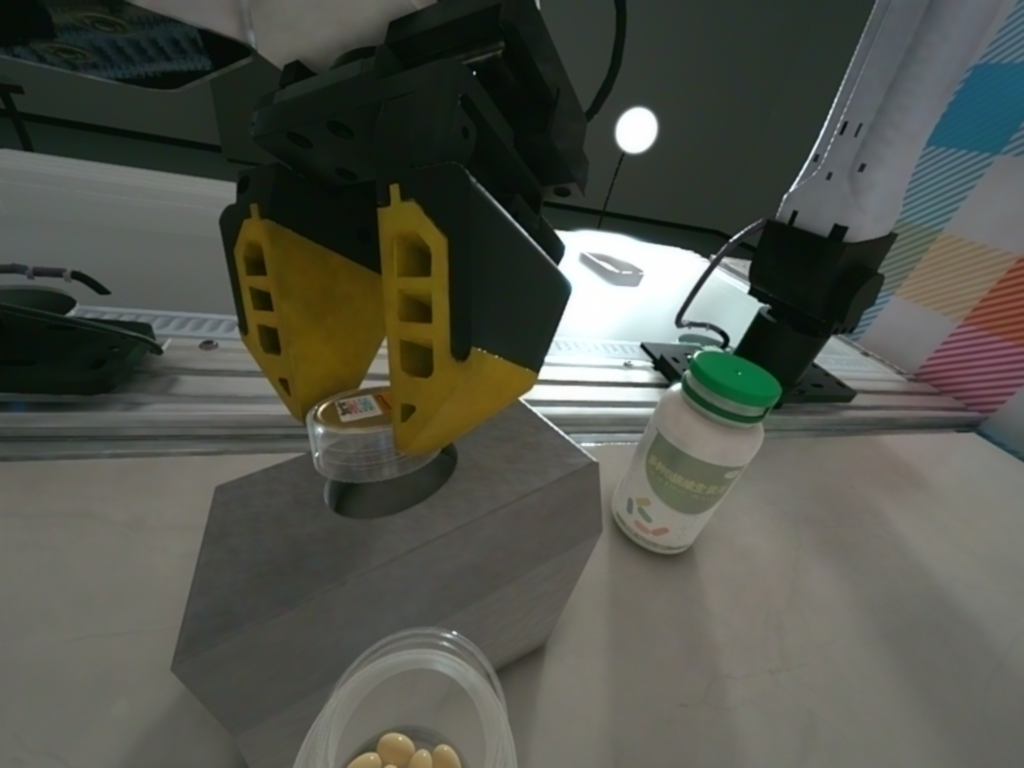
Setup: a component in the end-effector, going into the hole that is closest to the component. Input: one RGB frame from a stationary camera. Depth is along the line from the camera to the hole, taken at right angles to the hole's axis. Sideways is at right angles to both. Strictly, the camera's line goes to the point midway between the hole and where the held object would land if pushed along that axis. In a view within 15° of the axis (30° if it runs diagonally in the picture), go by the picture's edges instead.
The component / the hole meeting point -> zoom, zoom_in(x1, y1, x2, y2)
zoom_in(220, 280, 500, 560)
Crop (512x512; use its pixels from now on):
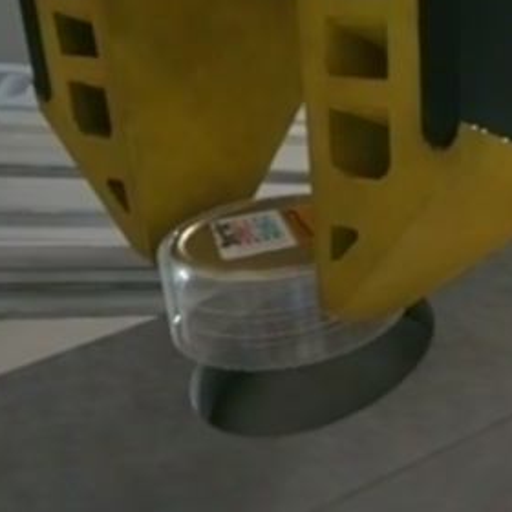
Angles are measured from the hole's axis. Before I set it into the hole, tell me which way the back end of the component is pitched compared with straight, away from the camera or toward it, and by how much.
Away from the camera by 4°
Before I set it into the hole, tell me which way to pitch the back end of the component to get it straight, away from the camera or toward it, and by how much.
Toward the camera by 4°
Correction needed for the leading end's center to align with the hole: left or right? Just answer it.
Right
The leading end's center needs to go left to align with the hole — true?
No
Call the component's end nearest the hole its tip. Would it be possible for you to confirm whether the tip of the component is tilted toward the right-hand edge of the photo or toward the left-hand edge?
It is tilted toward the left-hand edge.
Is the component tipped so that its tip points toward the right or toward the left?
Its tip points toward the left.
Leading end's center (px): (294, 308)
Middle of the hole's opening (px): (315, 345)
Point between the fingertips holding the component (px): (260, 295)
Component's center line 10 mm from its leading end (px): (287, 256)
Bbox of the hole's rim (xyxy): [190, 276, 433, 436]
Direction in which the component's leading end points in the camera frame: [0.02, 0.94, 0.33]
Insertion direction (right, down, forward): [0.14, 0.88, 0.46]
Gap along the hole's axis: 7.4 mm
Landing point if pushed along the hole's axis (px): (306, 341)
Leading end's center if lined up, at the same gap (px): (303, 311)
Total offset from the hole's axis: 2.4 mm
